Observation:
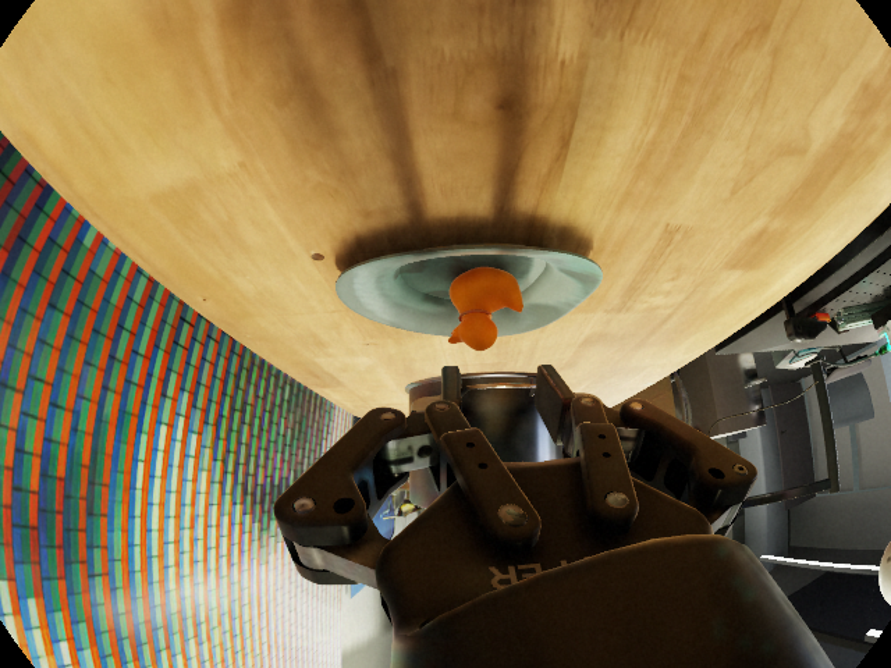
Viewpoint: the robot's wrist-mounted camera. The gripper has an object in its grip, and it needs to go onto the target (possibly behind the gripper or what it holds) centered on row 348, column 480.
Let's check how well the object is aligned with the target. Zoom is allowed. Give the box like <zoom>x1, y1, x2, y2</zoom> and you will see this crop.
<zoom>350, 270, 570, 490</zoom>
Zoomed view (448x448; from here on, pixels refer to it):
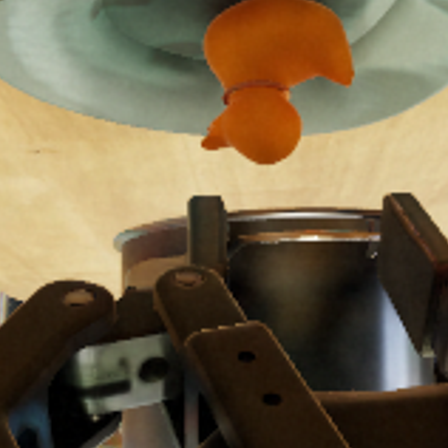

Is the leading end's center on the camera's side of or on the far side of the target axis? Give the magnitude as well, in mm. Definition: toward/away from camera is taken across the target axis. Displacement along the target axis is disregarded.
Hard to tell from this view: somewhere between 6.0 mm to the camera's side and 6.0 mm to the far side. I'd look again from closer, or from another side.

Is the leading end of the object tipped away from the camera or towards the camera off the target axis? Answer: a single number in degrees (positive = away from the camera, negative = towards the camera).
-4.1

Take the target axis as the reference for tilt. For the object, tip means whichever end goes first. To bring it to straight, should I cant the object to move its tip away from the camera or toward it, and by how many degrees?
Tip away from the camera, 4.1°

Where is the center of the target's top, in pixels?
(266, 159)

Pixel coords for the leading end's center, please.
(273, 239)

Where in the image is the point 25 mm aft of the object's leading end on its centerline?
(276, 322)

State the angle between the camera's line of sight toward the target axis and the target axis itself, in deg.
70.1°

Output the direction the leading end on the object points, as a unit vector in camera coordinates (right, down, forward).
[-0.02, -0.95, 0.31]

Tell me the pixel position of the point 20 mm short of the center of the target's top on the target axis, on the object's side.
(270, 221)

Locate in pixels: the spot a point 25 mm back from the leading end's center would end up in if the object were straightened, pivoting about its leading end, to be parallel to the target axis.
(277, 322)

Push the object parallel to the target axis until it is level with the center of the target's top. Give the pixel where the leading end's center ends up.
(269, 158)

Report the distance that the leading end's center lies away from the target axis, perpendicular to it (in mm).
0.7 mm
